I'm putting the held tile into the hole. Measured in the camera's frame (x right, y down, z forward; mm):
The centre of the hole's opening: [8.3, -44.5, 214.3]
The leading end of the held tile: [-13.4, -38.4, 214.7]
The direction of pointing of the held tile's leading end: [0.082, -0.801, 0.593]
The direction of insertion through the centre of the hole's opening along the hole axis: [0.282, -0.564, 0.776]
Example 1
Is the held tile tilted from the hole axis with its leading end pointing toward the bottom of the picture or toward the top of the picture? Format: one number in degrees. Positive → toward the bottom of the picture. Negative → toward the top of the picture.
-17.4
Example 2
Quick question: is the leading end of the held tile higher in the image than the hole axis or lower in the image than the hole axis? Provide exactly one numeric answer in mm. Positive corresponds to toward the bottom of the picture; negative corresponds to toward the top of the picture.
5.1
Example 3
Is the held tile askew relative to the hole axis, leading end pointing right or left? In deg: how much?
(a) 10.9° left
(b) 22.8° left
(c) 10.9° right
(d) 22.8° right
a
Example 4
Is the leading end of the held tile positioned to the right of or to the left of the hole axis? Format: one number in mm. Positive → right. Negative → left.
-19.9
